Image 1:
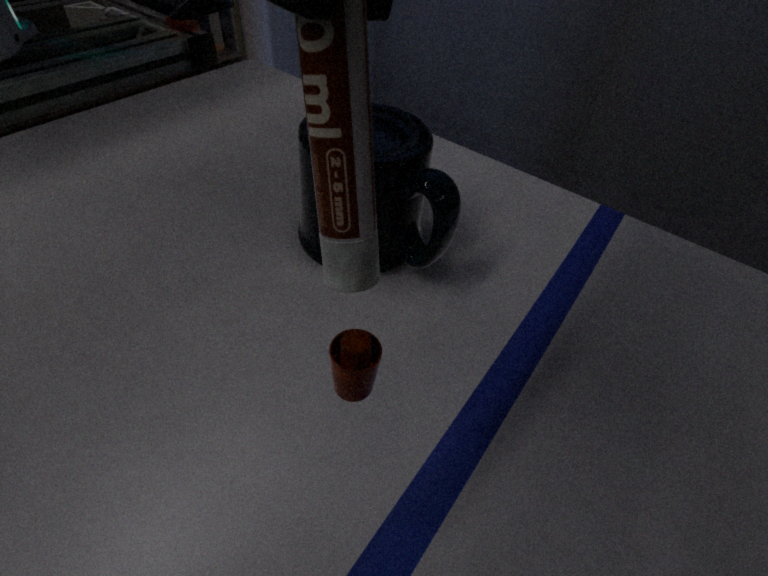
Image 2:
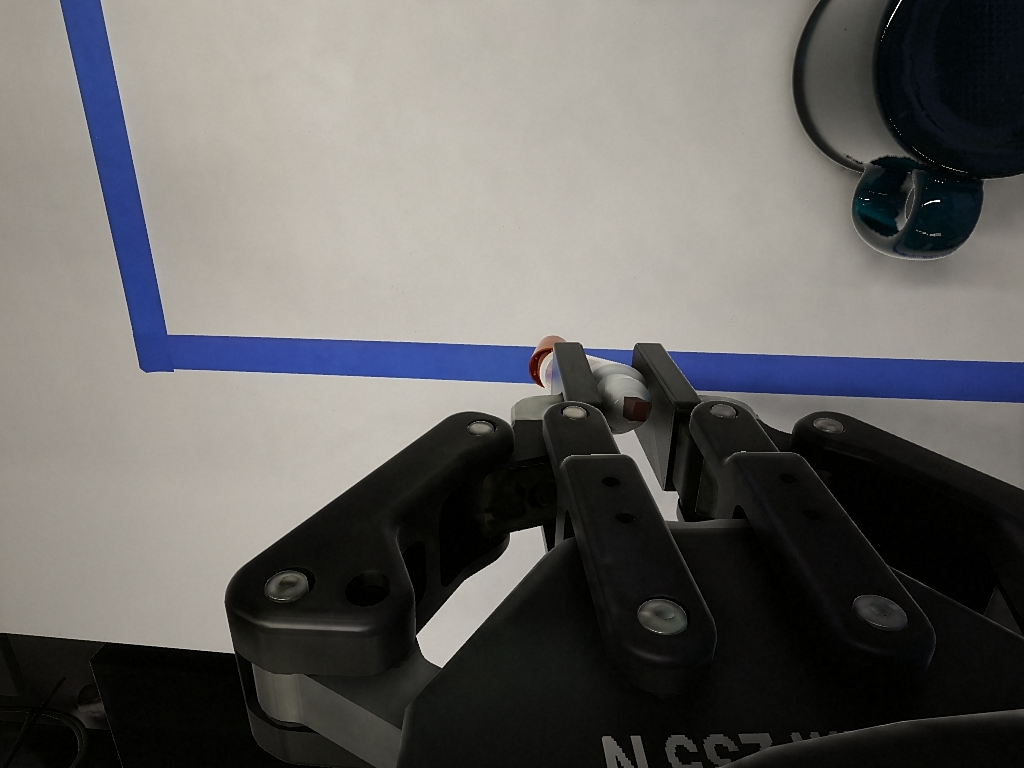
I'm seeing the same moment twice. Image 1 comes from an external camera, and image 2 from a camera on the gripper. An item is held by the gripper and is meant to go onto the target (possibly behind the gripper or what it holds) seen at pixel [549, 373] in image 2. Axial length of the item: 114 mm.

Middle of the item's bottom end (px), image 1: [352, 279]
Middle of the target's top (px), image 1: [356, 340]
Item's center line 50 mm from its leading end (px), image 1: [339, 111]
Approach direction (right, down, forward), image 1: [-0.08, 0.68, 0.72]
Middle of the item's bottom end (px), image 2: [562, 372]
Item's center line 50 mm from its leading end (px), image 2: [586, 384]
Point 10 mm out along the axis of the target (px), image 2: [547, 382]
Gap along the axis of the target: 19.0 mm
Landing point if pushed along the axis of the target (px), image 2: [565, 356]
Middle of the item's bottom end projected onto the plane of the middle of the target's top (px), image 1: [350, 317]
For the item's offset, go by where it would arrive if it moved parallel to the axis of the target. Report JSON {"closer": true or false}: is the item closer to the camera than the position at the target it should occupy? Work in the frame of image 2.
{"closer": true}
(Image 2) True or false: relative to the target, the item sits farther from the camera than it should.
False
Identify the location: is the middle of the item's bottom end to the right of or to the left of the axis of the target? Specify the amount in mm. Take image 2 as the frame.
Right, 5.0 mm
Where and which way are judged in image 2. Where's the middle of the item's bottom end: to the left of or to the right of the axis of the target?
Right
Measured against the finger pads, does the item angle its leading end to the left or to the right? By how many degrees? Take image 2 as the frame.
Left, 1 deg
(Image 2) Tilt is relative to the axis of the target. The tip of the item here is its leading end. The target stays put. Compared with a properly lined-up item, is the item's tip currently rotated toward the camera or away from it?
The tip is rotated 18° away from the camera.
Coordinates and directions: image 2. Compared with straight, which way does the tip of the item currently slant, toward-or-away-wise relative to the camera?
Away from the camera
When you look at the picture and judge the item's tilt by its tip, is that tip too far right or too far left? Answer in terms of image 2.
The tip is too far left.
